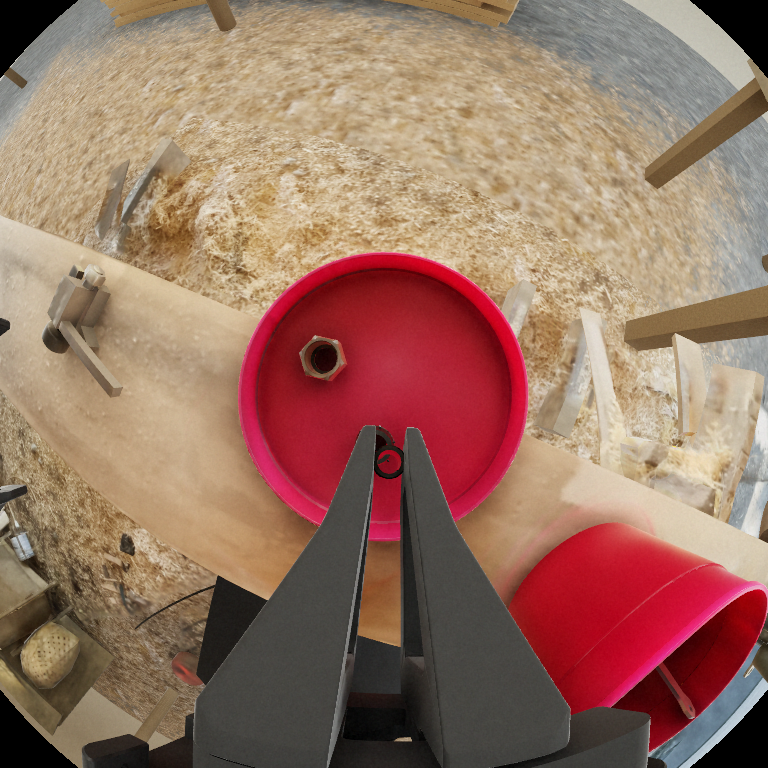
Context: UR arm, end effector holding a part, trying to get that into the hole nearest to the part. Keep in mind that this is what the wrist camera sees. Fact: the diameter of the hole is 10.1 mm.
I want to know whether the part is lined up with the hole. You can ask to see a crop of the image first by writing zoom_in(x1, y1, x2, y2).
zoom_in(350, 410, 450, 510)
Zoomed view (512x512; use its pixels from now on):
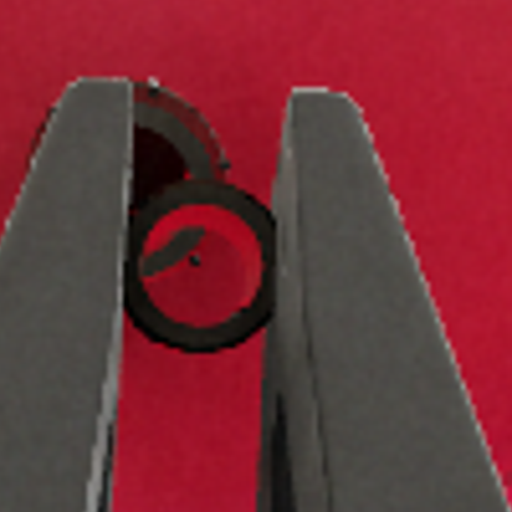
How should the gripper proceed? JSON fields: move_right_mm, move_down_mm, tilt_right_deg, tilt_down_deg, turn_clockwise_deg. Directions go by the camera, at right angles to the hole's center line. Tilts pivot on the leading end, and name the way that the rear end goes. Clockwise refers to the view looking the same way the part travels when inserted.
{"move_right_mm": -5.1, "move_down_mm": -1.5, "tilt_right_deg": -1, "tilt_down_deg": 17, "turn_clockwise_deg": 0}
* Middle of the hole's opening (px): [123, 191]
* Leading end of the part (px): [193, 278]
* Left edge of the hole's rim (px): [54, 190]
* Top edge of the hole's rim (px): [123, 123]
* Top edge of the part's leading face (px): [193, 202]
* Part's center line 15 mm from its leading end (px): [201, 265]
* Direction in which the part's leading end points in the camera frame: [-0.02, 0.28, 0.96]
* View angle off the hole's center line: 11°
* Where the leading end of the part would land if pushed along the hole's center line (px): [192, 210]
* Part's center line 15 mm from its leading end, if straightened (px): [194, 344]
